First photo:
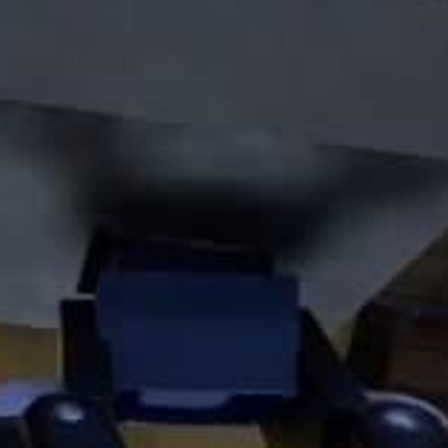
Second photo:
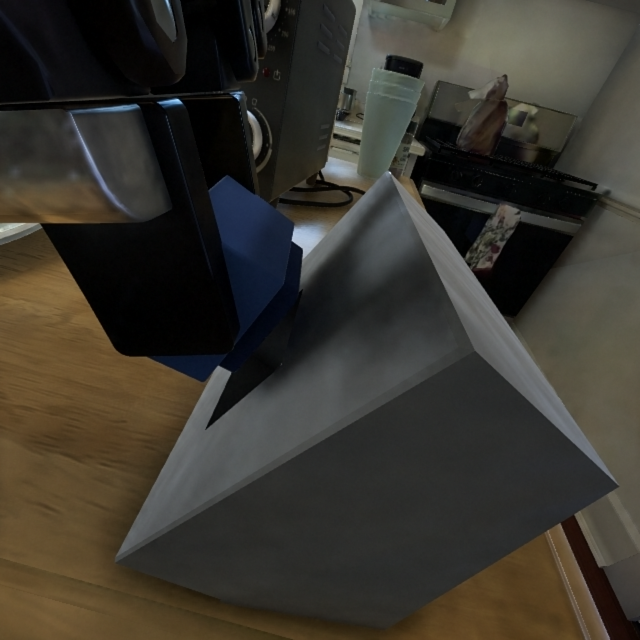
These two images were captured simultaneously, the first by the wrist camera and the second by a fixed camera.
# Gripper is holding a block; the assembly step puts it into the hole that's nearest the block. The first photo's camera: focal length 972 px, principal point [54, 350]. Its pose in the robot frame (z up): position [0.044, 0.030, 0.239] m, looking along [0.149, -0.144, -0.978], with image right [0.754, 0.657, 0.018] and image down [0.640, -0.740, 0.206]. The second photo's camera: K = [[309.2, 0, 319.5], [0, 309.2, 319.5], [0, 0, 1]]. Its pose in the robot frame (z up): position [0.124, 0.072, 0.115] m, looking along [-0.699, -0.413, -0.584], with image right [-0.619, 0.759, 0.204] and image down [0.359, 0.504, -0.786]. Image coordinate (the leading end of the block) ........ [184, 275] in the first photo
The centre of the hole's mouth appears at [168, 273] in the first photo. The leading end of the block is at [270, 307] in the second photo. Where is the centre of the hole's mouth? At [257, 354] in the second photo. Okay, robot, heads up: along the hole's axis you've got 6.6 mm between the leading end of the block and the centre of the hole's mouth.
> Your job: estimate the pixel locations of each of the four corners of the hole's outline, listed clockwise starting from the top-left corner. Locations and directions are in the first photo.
[93, 225], [277, 250], [231, 312], [75, 292]
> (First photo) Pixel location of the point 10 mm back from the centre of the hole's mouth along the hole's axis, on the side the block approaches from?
[164, 322]
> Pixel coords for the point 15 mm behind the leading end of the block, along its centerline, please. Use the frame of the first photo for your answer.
[184, 358]
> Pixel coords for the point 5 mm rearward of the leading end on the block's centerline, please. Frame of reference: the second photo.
[252, 297]
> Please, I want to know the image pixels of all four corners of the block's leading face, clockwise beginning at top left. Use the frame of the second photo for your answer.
[304, 245], [299, 300], [231, 378], [251, 312]
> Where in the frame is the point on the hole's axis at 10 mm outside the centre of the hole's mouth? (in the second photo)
[226, 334]
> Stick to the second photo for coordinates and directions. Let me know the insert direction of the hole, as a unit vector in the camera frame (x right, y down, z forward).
[0.75, 0.58, 0.32]
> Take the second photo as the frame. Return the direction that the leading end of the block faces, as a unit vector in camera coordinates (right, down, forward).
[0.79, 0.50, 0.36]
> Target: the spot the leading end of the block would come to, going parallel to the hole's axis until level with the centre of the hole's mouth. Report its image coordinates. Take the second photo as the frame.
[291, 323]
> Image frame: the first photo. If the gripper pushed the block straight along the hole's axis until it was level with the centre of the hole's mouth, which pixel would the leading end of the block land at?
[186, 241]
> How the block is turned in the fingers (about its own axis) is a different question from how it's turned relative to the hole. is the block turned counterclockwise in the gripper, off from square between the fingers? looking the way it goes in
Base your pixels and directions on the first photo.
yes
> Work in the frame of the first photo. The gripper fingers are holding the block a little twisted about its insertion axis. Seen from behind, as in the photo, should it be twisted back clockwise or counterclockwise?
Clockwise
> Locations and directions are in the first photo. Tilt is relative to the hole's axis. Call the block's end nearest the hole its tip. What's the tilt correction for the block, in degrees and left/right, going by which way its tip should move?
4° right
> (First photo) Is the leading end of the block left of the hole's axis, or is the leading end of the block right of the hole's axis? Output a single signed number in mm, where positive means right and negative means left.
3
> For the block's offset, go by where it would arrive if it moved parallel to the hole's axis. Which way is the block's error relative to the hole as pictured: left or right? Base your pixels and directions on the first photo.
Right
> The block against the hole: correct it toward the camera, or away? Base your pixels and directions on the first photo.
away
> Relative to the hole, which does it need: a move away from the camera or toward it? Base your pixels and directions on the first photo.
away
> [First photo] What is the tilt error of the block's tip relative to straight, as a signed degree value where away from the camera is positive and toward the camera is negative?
-4°
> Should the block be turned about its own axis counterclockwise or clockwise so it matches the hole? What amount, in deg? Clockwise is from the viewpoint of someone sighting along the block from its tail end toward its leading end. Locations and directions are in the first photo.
3° clockwise
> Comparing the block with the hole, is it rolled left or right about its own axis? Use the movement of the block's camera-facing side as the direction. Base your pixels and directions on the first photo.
Left
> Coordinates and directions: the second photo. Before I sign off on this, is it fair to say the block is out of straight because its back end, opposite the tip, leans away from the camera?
No
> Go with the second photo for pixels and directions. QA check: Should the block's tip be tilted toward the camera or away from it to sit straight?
The tip should be tilted 2° toward the camera.
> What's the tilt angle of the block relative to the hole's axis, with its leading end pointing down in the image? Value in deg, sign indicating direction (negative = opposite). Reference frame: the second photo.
-6
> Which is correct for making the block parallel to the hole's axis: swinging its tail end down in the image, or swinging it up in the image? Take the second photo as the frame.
Up
